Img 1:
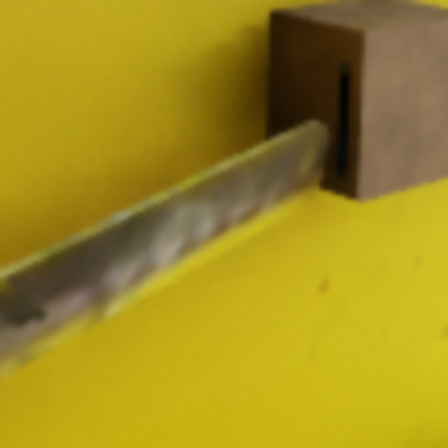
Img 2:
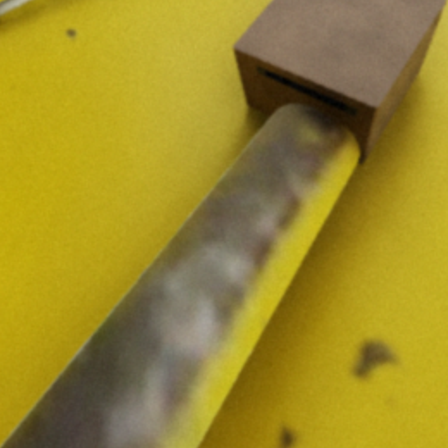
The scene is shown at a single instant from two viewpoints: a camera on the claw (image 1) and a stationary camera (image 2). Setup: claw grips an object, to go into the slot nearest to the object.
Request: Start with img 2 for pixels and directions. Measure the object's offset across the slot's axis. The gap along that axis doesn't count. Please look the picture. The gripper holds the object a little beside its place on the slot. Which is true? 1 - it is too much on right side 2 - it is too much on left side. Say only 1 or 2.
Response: 1
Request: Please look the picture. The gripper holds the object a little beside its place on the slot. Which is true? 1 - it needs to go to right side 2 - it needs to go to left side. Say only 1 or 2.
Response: 2
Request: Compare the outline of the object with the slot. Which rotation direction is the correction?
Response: Counterclockwise
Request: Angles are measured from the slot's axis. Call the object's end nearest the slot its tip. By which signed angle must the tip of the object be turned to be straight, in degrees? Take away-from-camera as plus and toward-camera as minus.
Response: -15°
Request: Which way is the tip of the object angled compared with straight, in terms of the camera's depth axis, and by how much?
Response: Away from the camera, 15°
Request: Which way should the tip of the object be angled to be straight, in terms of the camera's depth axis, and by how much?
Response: Toward the camera, 15°
